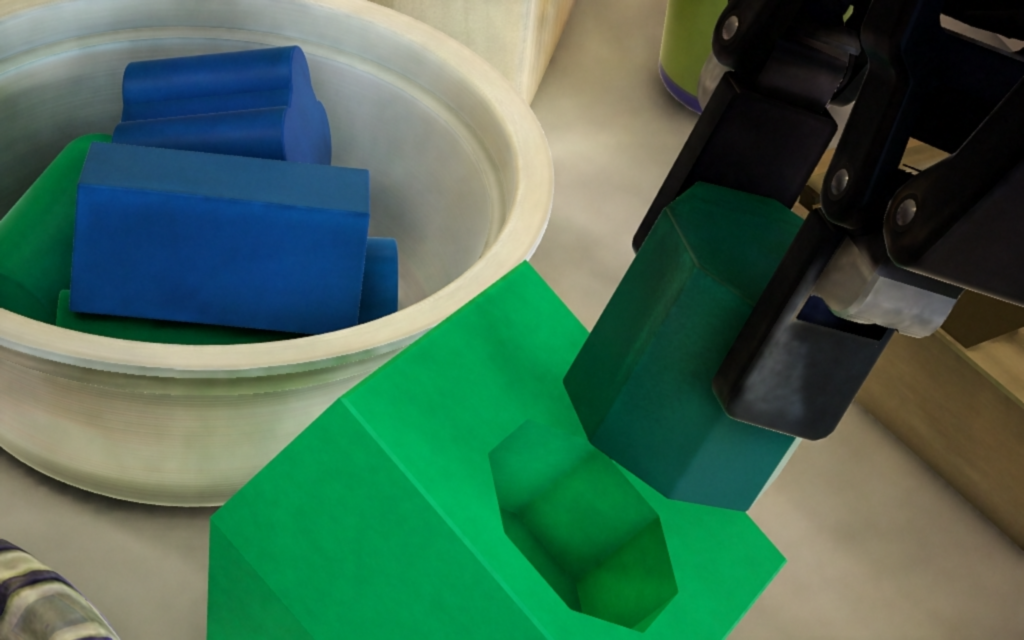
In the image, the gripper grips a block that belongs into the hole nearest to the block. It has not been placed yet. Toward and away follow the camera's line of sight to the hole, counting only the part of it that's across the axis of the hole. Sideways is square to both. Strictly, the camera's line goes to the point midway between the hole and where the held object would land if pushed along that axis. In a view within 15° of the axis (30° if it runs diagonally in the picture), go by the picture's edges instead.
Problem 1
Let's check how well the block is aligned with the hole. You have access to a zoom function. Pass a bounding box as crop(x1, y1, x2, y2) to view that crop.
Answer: crop(350, 30, 960, 640)
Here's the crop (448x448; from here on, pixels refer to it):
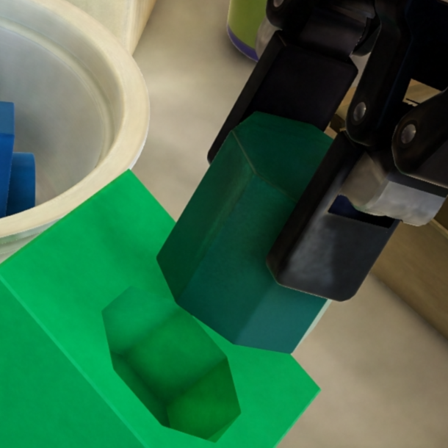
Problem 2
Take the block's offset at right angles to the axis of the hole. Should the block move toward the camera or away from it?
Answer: toward
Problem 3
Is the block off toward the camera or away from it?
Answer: away
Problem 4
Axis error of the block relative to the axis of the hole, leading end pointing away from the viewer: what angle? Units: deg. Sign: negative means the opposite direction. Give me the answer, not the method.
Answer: 1
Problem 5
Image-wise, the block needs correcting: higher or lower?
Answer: Lower
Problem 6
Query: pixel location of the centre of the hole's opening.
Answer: (172, 362)
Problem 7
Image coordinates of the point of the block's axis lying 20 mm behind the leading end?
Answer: (274, 230)
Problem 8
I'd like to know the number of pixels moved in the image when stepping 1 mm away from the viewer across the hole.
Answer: 2.3
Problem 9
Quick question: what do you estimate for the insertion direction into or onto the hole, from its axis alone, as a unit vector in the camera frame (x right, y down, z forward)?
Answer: [-0.63, 0.57, 0.52]
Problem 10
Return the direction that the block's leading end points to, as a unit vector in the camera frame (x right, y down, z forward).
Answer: [-0.43, 0.76, 0.49]
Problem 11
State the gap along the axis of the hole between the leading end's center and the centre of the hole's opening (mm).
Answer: 18.9
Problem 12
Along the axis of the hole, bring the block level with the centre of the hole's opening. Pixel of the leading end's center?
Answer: (182, 337)
